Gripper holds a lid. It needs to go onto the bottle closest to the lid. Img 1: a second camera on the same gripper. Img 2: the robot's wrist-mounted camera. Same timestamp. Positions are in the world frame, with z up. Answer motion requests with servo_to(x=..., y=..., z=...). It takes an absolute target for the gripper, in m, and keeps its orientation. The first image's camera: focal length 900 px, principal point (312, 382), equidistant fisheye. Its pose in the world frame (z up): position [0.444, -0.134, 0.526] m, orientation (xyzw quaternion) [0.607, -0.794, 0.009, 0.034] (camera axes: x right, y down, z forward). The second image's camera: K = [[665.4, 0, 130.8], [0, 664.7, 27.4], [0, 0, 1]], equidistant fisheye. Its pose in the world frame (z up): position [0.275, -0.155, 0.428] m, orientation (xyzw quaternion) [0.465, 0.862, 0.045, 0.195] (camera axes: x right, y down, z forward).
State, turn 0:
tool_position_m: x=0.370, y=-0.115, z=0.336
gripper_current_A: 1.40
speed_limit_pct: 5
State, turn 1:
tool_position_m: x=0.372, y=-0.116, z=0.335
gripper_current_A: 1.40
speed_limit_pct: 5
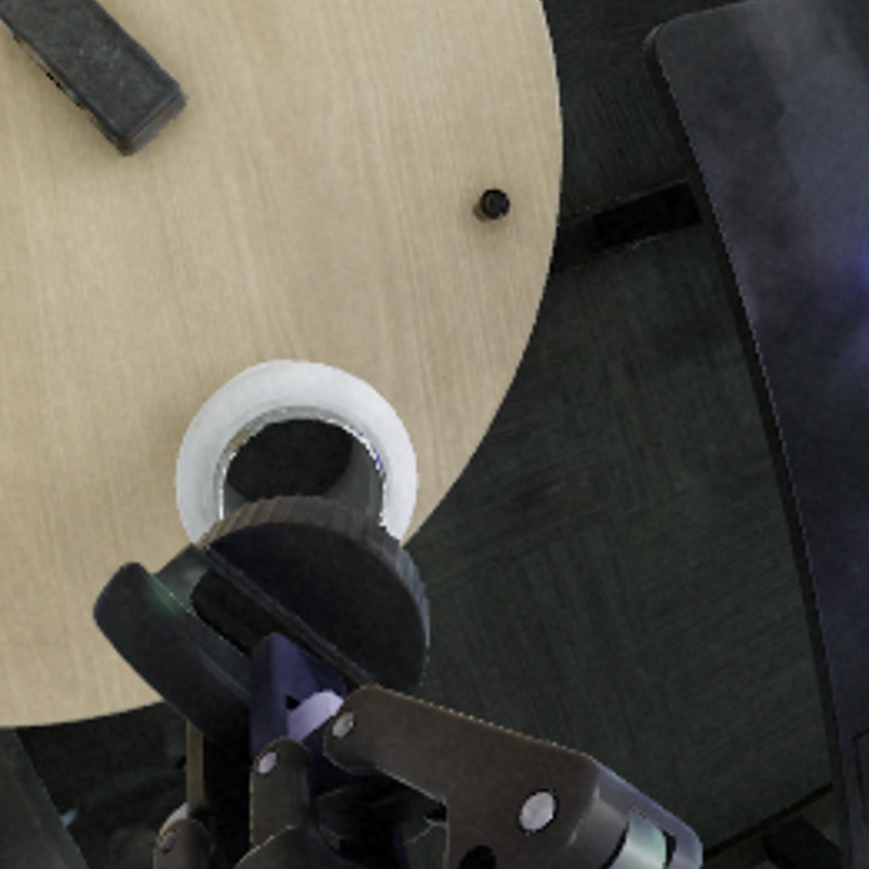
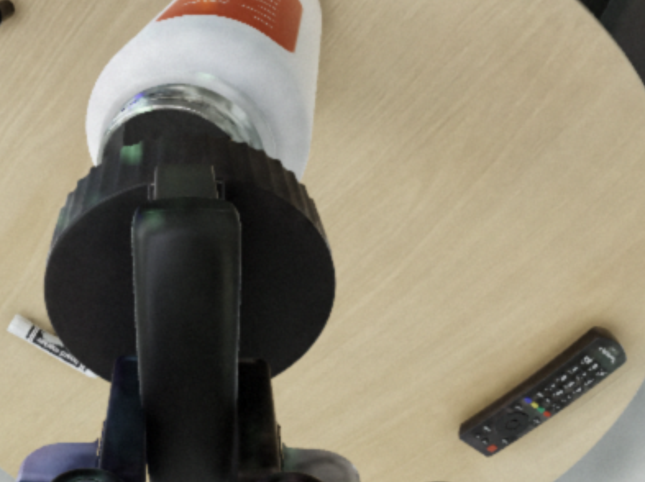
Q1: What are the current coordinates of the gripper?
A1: x=0.372, y=-0.116, z=0.335

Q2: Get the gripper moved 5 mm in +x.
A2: servo_to(x=0.377, y=-0.116, z=0.335)

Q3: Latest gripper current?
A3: 1.40 A

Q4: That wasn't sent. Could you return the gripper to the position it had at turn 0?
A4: servo_to(x=0.370, y=-0.115, z=0.336)
